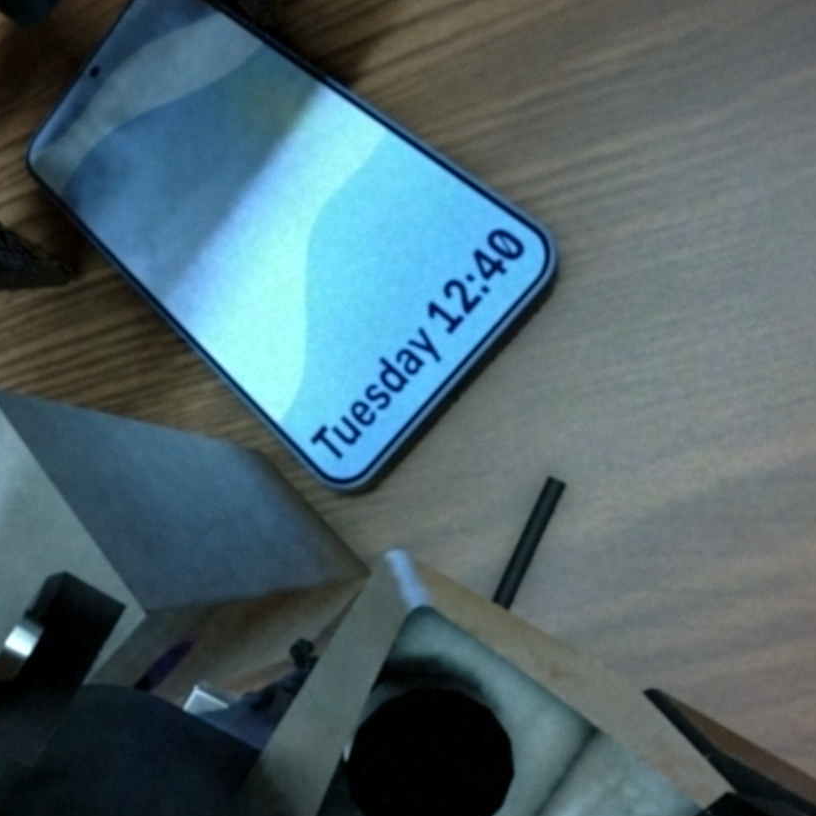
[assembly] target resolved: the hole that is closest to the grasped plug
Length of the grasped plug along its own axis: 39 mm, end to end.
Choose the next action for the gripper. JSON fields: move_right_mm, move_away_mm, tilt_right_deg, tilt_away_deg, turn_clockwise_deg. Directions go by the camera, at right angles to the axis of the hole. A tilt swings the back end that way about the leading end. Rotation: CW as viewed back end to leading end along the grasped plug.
{"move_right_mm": -0.4, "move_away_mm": -0.3, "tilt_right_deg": -26, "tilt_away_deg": -23, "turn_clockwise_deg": 0}
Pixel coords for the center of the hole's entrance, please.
(159, 670)
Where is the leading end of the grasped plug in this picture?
(184, 702)
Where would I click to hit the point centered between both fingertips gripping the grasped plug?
(298, 749)
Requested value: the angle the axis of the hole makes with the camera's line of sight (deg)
74
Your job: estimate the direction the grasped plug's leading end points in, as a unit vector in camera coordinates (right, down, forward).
[-0.86, -0.49, -0.13]
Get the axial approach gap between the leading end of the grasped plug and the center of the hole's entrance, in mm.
6.0
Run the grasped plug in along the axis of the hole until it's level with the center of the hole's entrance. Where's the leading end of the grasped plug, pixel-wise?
(162, 669)
